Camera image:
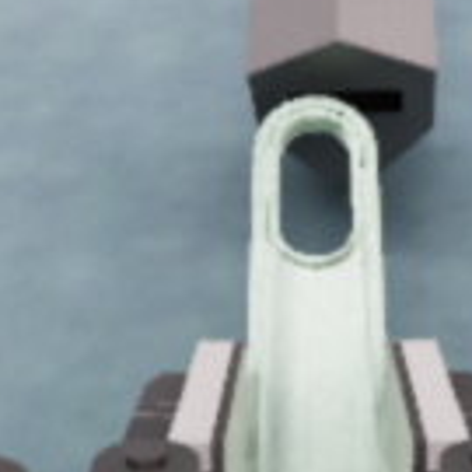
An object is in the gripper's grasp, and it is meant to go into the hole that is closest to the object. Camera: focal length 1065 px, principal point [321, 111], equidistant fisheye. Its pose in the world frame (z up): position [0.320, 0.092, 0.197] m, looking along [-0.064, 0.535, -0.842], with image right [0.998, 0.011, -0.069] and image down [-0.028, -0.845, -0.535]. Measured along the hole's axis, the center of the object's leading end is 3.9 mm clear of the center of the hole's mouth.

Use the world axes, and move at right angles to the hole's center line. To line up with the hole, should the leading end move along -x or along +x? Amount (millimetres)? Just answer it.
4.6 mm +x
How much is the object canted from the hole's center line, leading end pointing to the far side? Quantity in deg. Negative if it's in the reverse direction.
-4
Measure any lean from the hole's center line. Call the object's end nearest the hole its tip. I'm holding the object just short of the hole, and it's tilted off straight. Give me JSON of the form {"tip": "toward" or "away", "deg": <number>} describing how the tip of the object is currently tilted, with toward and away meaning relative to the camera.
{"tip": "toward", "deg": 4}
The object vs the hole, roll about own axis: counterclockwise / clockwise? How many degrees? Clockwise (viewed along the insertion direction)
4° clockwise
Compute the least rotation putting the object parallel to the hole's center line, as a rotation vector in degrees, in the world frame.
[-4, 0, -1]
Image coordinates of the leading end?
[315, 103]
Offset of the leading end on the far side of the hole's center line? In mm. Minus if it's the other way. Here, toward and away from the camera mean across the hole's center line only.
-5.7
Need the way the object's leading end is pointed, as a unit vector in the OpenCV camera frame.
[-0.01, -0.88, 0.48]
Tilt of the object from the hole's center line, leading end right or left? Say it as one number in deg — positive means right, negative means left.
-1
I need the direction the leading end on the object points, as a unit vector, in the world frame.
[-0.01, 1.00, 0.06]
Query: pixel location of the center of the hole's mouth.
[343, 102]
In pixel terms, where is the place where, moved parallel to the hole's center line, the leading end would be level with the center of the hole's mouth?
[315, 84]
